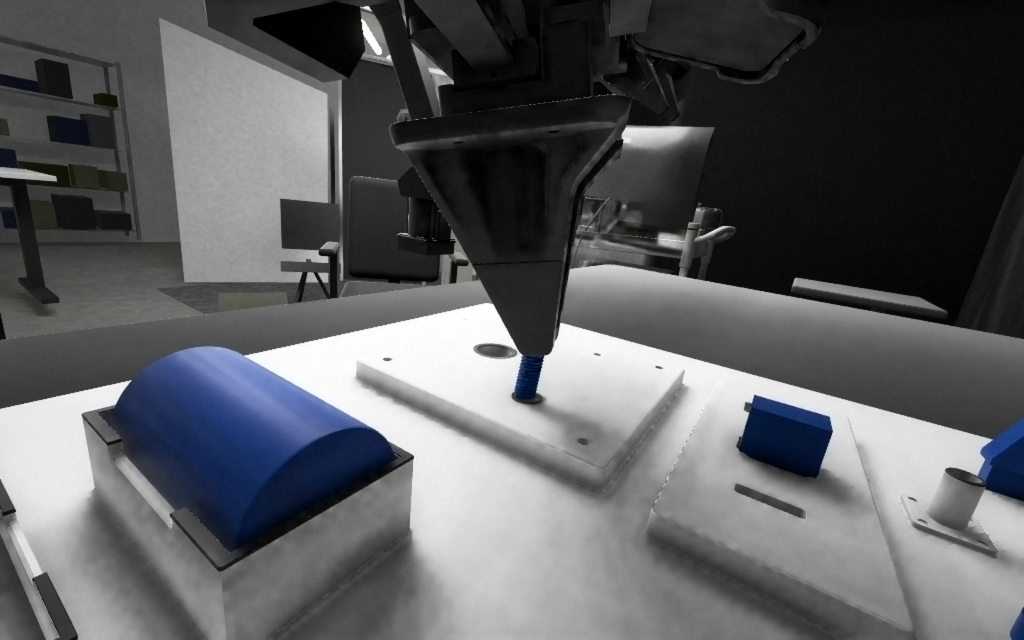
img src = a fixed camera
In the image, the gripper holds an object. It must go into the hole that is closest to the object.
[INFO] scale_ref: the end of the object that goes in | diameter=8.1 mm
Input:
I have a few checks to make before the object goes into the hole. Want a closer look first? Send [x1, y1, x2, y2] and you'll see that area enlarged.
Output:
[470, 330, 570, 430]
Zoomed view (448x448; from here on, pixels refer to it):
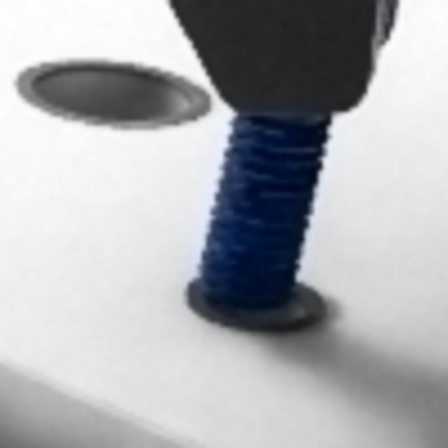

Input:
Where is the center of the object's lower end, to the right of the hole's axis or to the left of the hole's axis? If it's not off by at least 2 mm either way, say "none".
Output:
none

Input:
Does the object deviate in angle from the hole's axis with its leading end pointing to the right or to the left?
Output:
left

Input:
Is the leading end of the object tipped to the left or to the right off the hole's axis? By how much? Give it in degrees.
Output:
4.9° left
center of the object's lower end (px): [243, 291]
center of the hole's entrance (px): [254, 300]
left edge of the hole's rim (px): [202, 292]
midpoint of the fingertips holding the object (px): [302, 76]
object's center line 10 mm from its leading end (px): [268, 181]

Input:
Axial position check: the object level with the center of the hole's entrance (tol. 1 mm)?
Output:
yes
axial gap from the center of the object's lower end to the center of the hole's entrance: 0.9 mm
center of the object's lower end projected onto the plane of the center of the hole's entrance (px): [241, 302]
